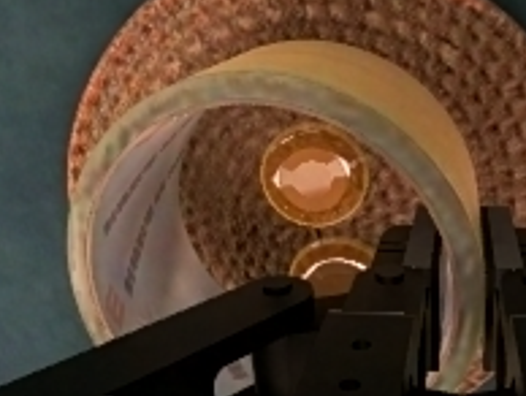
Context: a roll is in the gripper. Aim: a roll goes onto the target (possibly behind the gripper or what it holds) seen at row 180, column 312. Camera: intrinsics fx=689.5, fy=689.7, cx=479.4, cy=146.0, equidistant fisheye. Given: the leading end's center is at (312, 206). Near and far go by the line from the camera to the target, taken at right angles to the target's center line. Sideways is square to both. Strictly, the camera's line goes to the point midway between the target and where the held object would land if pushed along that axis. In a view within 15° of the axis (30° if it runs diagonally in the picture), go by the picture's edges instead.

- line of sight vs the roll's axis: 23.2°
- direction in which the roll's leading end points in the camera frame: [-0.03, -0.26, 0.97]
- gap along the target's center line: 5.0 mm
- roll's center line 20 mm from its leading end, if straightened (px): (302, 238)
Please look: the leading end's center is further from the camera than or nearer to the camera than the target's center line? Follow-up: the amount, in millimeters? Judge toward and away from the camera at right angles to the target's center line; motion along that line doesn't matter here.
further, 5.3 mm
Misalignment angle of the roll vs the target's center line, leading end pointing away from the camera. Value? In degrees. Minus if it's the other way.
1.0
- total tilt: 5.2°
